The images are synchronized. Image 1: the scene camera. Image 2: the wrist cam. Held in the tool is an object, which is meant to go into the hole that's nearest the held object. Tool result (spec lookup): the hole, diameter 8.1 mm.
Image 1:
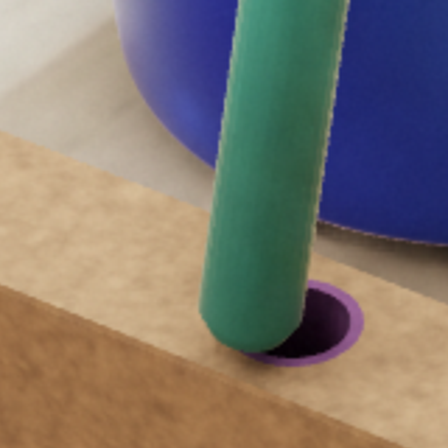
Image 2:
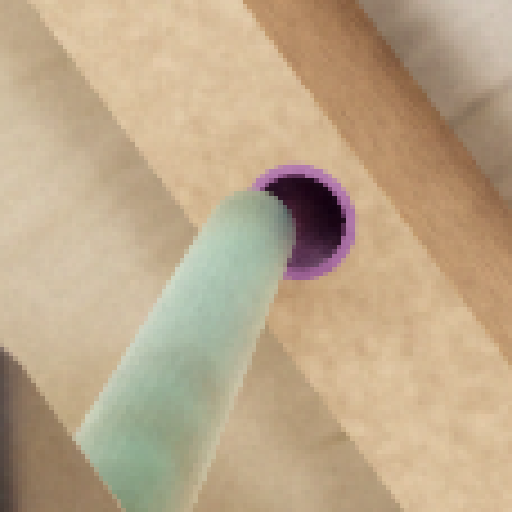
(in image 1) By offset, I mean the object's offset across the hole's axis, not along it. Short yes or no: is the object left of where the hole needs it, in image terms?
Yes

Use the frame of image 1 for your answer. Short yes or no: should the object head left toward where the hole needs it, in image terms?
No

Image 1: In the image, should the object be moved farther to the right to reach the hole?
Yes

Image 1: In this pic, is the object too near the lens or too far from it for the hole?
Too near

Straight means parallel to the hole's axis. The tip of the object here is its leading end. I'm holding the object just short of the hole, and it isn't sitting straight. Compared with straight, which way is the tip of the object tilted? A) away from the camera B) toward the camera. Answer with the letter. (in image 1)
B

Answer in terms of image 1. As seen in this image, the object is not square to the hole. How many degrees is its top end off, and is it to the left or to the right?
8 degrees, to the right
